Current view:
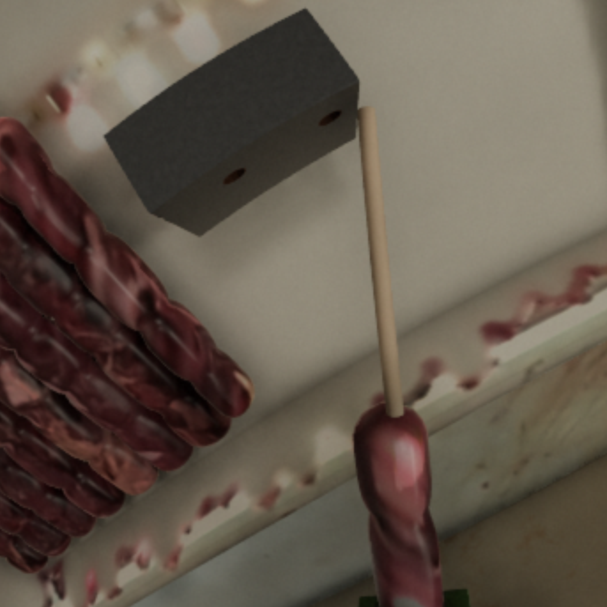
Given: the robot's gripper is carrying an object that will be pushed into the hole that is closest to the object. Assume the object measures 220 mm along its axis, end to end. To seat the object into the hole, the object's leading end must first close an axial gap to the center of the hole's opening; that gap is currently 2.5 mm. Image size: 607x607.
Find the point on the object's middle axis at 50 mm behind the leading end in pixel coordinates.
(385, 319)
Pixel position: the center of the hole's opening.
(330, 118)
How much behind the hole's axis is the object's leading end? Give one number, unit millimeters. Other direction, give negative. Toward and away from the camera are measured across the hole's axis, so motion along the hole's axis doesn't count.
+0.7
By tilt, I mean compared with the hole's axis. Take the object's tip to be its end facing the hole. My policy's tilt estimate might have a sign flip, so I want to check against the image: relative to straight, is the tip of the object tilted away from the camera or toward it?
The tip is tilted away from the camera.
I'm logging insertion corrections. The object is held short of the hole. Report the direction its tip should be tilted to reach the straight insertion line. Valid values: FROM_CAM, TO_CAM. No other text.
TO_CAM
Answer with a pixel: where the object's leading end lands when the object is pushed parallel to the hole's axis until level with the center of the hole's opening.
(360, 100)
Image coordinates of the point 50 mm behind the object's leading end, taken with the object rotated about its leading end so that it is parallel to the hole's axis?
(480, 288)
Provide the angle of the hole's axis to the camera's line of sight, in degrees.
70°
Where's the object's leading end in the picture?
(366, 108)
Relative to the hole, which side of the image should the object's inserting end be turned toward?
Left
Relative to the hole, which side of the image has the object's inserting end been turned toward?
Right
